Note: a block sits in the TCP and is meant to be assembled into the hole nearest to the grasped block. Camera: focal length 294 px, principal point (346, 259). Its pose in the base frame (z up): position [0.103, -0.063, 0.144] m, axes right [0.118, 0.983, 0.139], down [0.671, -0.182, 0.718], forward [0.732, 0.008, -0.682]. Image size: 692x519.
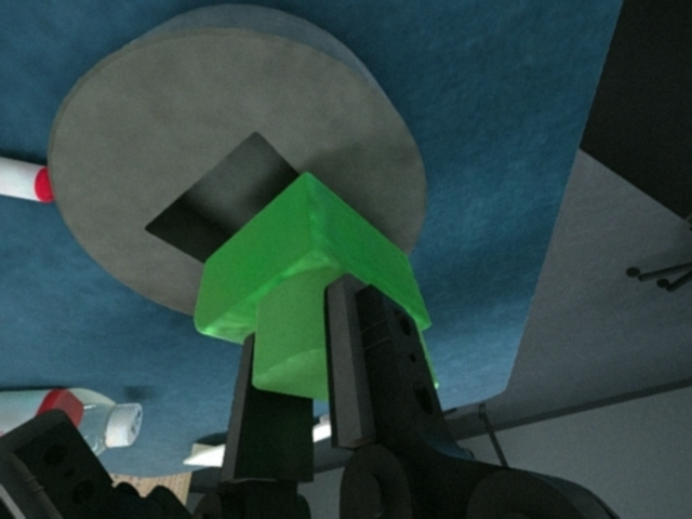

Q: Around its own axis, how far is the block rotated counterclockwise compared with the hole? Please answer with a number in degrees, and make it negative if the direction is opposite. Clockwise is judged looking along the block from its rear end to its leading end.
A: 6

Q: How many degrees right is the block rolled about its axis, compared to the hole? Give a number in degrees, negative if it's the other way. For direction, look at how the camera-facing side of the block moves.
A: -6

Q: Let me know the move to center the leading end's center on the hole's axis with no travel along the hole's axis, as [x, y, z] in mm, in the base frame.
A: [-11.2, -18.0, 0.0]

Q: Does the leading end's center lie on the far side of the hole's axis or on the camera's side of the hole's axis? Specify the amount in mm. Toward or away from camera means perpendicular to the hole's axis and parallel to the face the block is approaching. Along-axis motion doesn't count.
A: far side, 6 mm

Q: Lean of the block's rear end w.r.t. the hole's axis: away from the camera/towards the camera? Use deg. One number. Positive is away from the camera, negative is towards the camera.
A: 3

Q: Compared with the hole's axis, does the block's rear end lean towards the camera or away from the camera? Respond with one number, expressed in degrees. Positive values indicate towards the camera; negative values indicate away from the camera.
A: -3

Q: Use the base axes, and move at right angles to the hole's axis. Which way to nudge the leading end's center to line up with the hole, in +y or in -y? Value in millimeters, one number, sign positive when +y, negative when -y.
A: -18

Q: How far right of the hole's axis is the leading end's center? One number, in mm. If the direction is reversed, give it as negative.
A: 20

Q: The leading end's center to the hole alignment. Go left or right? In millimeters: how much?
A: left, 20 mm

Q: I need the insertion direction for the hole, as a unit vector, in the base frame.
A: [0.00, 0.00, -1.00]
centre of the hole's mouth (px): (264, 236)
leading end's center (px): (312, 256)
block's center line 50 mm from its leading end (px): (322, 371)
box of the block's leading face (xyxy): [204, 167, 407, 309]
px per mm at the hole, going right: 2.4
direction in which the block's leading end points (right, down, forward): [-0.14, -0.76, 0.64]
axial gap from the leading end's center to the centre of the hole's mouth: 6 mm
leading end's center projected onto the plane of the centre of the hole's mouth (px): (311, 247)
